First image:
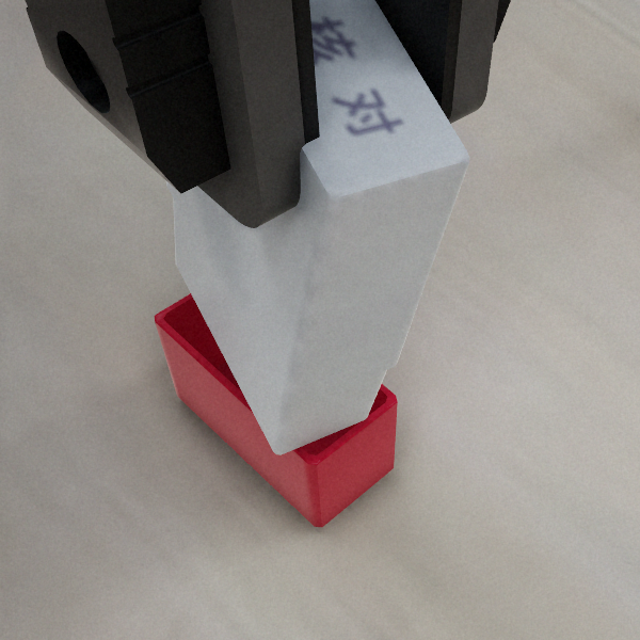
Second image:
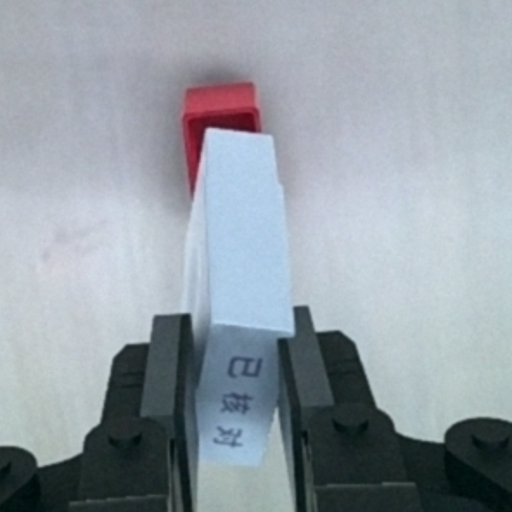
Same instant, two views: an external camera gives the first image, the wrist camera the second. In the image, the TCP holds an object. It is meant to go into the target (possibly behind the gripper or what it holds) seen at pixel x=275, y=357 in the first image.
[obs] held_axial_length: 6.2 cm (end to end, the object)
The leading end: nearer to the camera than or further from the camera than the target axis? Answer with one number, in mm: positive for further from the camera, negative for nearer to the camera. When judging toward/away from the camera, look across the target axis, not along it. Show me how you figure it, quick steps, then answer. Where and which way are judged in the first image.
The first image: leading end at (271, 339), target at (275, 357)
The second image: leading end at (227, 195), target at (228, 186)
Let g be the gap along the axis, d the offset away from the first image's camera, and s the offset to the right in the first image
s ≈ -0.1 mm
In the first image it looks 2.8 mm out along the axis: 0.59 g + 0.81 d = 2.8
In the second image it looks 2.1 mm out along the axis: 0.36 g - 0.81 d + 0.46 s = 2.1
Solving: g = 5.2 mm, d = -0.3 mm
Answer: -0.3
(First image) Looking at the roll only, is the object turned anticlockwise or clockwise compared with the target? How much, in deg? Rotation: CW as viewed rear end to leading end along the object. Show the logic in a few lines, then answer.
Across its leading end, its midline runs from (223, 356) to (317, 322)
Matched to the target, that would run from (230, 366) to (310, 313)
So it's rolled about 15° clockwise
Answer: clockwise, 15°
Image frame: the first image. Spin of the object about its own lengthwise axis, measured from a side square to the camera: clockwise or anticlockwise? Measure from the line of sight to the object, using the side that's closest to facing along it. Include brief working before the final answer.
Across its leading end, its midline runs from (223, 356) to (317, 322)
Square to the camera, that would run from (219, 330) to (322, 347)
So it's rolled about 33° anticlockwise
Answer: anticlockwise
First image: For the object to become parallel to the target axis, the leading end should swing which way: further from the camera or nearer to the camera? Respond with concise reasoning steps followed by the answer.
If it were straight, the object would be seen about 37° from end-on
It's seen about 27° from end-on
Its rear end leans 37 - 27 = 10° nearer to the camera, so its leading end points further from the camera
Answer: nearer
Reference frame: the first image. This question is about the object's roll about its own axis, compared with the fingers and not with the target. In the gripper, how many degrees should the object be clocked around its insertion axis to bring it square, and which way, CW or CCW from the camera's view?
13° CCW
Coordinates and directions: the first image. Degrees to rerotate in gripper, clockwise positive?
-13°
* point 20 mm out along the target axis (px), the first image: (263, 271)
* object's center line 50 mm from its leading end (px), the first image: (306, 118)
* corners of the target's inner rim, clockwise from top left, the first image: (159, 316), (241, 267), (392, 398), (313, 459)
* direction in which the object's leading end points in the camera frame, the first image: [-0.33, 0.39, 0.86]
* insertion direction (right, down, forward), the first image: [-0.16, 0.54, 0.82]
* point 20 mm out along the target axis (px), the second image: (229, 220)
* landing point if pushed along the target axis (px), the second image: (227, 187)
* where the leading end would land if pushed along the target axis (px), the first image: (274, 359)
